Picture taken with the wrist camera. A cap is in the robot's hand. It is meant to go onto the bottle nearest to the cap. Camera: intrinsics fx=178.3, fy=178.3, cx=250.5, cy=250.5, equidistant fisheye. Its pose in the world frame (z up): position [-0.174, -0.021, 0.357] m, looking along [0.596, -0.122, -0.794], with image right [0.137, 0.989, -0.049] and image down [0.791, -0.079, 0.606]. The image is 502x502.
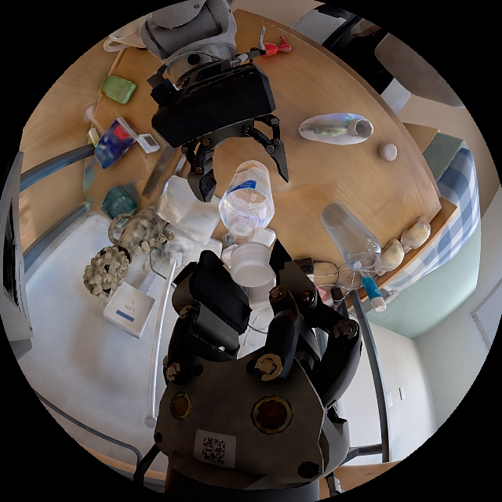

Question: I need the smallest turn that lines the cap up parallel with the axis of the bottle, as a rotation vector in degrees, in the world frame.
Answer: [4, -9, 0]
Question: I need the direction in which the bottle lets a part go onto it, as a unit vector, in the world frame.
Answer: [0.00, 0.00, -1.00]
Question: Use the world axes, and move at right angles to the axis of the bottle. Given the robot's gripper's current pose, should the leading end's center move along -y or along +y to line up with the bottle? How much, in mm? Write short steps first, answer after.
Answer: Move right ≈ -10.5 mm, along [0.25, 0.97, 0.00]
Move farther from the camera ≈ 2.2 mm, along [0.97, -0.25, 0.00]
y: -10.5 × 0.97 + 2.2 × -0.25 = -10.7 mm
Final answer: -y, 10.7 mm
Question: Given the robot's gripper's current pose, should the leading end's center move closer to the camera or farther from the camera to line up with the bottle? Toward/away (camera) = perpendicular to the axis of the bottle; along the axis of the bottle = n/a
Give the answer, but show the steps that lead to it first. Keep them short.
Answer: Leading end at [251, 256], bottle at [241, 233]
Gap along the axis ≈ 33.4 mm
Pushed straight on, it lands at [253, 232]
Its miss has a component of 2.2 px closer to the camera
Scale that way ≈ 0.98 px/mm
Offset = 2.2 / 0.98 = 2.2 mm
Final answer: Farther
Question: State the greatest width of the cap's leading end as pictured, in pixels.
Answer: 42 px
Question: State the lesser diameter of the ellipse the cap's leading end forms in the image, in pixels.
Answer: 28 px
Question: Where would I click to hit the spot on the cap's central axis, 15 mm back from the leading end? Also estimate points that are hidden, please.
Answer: [252, 273]
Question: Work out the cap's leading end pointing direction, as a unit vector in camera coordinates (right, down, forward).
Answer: [-0.05, -0.71, 0.70]
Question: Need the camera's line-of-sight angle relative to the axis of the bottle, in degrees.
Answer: 32°
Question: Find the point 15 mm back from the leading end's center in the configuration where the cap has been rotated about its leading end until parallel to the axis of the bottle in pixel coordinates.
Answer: [250, 271]
